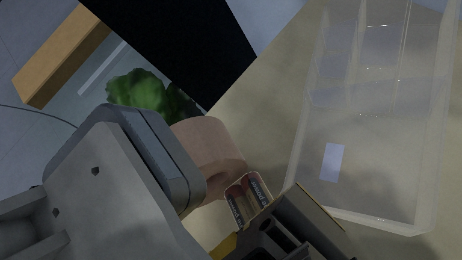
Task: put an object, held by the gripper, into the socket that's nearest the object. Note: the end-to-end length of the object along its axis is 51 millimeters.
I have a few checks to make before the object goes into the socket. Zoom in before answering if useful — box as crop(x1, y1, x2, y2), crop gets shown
crop(170, 90, 340, 260)
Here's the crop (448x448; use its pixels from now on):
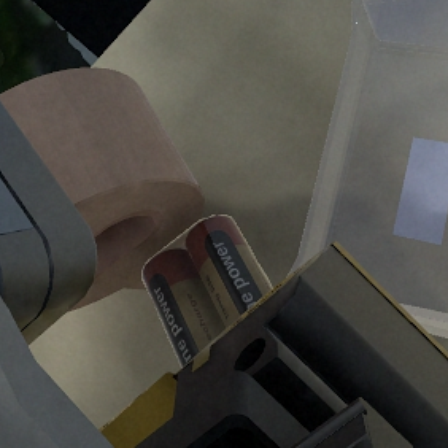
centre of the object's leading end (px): [186, 244]
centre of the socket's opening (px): [98, 255]
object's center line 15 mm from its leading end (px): [209, 291]
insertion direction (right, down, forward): [-0.45, -0.74, 0.50]
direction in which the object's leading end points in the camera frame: [-0.37, -0.65, 0.66]
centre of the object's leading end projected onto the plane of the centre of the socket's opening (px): [178, 229]
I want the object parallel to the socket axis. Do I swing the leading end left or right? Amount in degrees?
left, 3°
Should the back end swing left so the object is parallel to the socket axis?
no
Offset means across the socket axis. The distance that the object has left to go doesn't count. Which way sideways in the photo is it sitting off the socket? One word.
right
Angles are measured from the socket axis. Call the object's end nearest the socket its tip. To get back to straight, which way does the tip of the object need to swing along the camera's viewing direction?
Toward the camera
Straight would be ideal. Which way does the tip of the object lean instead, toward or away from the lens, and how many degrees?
Away from the lens, 11°
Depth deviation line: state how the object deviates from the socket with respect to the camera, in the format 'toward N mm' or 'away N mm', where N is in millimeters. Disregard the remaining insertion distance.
away 10.3 mm
